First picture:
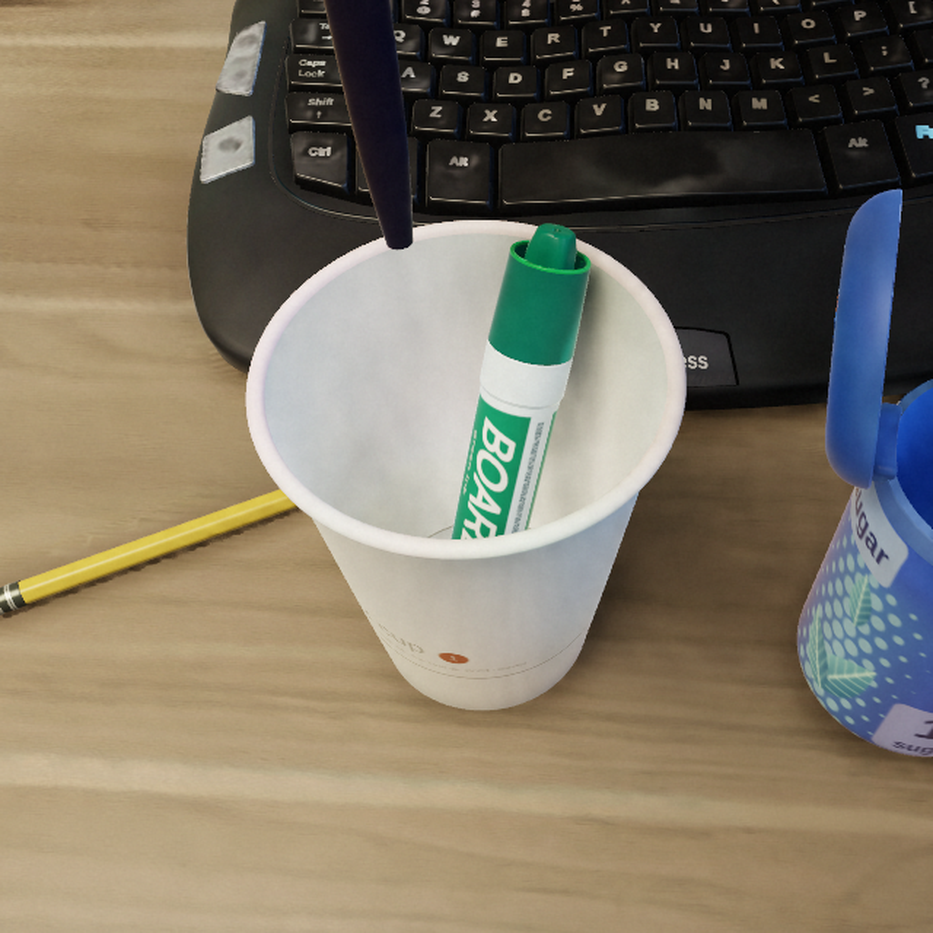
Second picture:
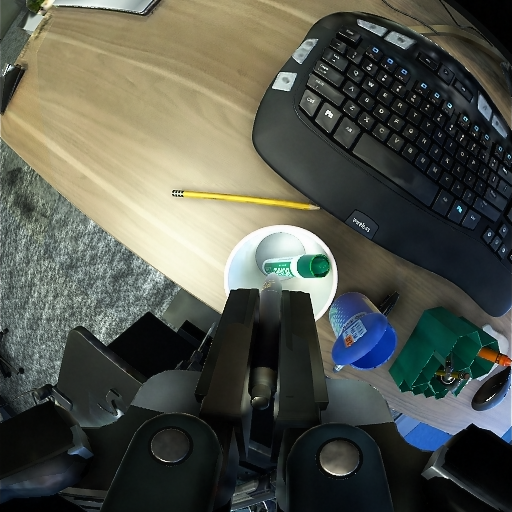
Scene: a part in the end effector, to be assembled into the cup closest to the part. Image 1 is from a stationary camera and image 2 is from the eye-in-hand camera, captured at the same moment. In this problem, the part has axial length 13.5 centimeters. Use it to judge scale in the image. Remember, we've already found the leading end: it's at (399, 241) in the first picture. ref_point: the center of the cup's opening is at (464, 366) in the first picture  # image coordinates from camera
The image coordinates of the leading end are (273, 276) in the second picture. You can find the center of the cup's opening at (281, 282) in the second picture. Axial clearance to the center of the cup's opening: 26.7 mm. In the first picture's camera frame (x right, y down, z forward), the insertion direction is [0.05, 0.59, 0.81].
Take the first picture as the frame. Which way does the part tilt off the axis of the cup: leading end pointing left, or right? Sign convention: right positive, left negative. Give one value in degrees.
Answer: 2.0
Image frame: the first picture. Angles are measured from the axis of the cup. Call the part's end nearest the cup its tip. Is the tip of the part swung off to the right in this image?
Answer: Yes.
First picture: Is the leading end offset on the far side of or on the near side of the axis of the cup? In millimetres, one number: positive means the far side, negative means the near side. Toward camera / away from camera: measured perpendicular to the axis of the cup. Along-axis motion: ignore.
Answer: 8.9
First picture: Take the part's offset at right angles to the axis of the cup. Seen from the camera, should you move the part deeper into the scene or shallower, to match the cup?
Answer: Shallower
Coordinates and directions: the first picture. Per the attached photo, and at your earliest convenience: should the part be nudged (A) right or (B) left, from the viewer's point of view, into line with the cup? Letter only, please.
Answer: A
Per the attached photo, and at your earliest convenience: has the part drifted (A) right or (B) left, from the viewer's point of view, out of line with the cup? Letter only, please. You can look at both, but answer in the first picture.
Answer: B
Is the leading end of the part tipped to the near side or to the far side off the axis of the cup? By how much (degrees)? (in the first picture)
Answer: near side, 6.0°
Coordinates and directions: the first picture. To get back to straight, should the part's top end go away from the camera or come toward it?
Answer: Toward
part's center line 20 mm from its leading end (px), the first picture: (382, 146)
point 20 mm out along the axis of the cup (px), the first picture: (458, 295)
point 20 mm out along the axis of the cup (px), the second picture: (281, 290)
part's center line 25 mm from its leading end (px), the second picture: (272, 282)
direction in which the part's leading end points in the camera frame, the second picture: [0.08, -0.08, 0.99]
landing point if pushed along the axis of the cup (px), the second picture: (274, 267)
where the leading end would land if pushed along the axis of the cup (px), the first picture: (413, 339)
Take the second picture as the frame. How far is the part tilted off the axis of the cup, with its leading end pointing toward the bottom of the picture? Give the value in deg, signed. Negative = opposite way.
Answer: 6.4
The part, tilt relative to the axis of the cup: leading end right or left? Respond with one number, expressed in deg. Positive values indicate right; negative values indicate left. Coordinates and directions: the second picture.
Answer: -0.5
